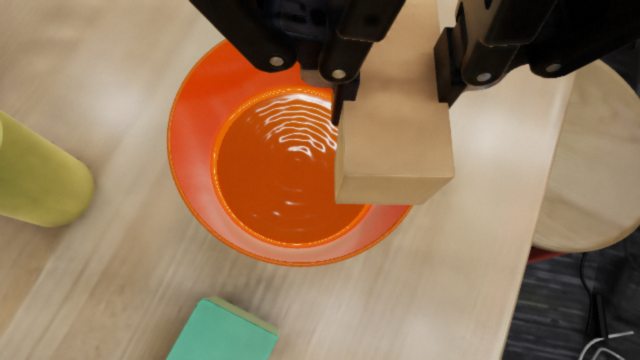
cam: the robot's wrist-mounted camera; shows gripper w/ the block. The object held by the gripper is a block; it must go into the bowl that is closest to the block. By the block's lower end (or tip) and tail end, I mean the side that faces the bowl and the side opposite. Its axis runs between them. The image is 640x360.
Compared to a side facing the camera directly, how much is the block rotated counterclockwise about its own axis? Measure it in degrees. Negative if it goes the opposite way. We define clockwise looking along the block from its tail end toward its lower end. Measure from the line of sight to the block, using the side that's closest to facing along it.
22
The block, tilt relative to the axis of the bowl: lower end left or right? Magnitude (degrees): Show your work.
Lower end at [375, 123]
30 mm back along its center line: [389, 89]
If it were straight, that would be at [393, 91]
The difference has a component of 4.4 px left
At about 2.63 px/mm, that's 4.4 / 2.63 = 1.7 mm
Its tail end leans asin(1.7 / 30) = 3° that way, so its lower end points right
=> right, 3°
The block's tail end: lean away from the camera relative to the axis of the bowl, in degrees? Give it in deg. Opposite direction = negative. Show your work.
Lower end at [375, 123]
30 mm back along its center line: [389, 89]
If it were straight, that would be at [393, 91]
The difference has a component of 0.8 px away from the camera
At about 2.32 px/mm, that's 0.8 / 2.32 = 0.3 mm
Its tail end leans asin(0.3 / 30) = 1° that way, so its lower end points toward the camera
=> 1
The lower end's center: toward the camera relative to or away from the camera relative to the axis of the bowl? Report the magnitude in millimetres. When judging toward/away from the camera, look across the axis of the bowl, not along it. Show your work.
Lower end at [375, 123], bowl at [302, 132]
Gap along the axis ≈ 5.8 mm
Pushed straight in, it lands at [372, 128]
Its miss has a component of 27.2 px away from the camera
Scale that way ≈ 2.0 px/mm
Offset = 27.2 / 2.0 = 13.6 mm
=> away, 13.6 mm
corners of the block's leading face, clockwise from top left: [333, 50], [411, 52], [422, 205], [334, 204]
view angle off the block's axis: 27°
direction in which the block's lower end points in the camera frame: [-0.04, 0.30, 0.95]
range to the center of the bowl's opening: 18.6 cm
